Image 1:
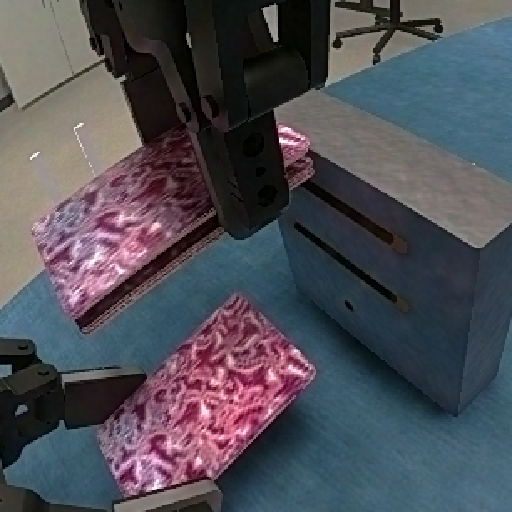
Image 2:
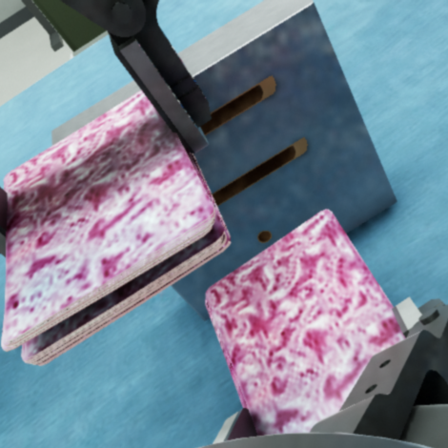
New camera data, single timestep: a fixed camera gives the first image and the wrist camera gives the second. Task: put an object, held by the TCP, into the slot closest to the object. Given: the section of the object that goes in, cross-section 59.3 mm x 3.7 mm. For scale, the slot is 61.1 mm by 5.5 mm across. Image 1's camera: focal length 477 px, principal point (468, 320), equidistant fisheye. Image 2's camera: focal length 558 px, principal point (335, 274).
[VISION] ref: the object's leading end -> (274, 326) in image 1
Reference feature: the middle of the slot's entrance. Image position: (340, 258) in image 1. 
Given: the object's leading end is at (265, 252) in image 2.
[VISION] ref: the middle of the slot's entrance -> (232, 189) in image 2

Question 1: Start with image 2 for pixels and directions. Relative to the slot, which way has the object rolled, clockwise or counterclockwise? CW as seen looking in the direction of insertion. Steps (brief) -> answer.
Across its leading end, its midline runs from (202, 294) to (328, 209)
Matched to the slot, that would run from (198, 291) to (331, 213)
So it's rolled about 5° counterclockwise
Final answer: counterclockwise
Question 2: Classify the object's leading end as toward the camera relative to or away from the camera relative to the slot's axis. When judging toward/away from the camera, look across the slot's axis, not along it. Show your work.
Image 2: leading end at (265, 252), slot at (232, 189)
Image 1: leading end at (274, 326), slot at (340, 258)
Let g be the gap along the axis, d the offset away from image 2's camera, and s the offset to the right in image 2
s ≈ 0.3 mm
In image 2 it looks 26.1 mm out along the axis: 0.52 g + 0.86 d = 26.1
In image 1 it looks 34.7 mm out along the axis: 0.92 g + 0.33 d - 0.21 s = 34.7
Solving: g = 34.3 mm, d = 9.6 mm
Final answer: away
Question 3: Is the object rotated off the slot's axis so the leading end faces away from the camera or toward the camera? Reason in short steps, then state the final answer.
Leading end at (265, 252)
50 mm back along its center line: (315, 356)
If it were straight, that would be at (310, 341)
The difference has a component of 17.6 px away from the camera
At about 2.08 px/mm, that's 17.6 / 2.08 = 8.5 mm
Its tail end leans asin(8.5 / 50) = 10° that way, so its leading end points toward the camera
Final answer: toward
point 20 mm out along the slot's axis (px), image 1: (299, 288)
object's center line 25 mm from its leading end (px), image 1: (226, 372)
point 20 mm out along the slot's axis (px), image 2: (244, 214)
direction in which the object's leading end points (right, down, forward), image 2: [-0.40, -0.69, 0.60]
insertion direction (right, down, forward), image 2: [-0.37, -0.58, 0.72]
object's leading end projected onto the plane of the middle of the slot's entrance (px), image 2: (241, 207)
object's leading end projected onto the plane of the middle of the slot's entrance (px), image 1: (341, 274)
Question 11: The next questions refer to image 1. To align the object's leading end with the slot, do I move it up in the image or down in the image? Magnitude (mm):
5.4 mm up
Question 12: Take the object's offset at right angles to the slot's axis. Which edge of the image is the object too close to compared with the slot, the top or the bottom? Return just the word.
bottom
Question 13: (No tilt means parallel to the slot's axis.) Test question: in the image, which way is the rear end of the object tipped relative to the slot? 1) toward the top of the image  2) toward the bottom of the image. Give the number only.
2
